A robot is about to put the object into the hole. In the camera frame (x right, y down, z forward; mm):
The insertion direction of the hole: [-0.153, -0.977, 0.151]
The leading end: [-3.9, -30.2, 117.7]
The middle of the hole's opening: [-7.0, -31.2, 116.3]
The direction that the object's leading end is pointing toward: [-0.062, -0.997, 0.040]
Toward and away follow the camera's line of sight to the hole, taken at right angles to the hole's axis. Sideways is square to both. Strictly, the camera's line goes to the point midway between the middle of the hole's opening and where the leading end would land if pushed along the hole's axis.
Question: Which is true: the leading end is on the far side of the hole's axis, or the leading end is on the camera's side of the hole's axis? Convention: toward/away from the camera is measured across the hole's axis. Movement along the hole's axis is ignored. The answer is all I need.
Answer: far side
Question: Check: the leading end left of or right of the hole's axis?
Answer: right
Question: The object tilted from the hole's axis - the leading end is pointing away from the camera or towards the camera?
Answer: towards
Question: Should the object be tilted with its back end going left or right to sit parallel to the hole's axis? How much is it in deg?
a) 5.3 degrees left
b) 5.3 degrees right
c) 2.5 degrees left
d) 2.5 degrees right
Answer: b
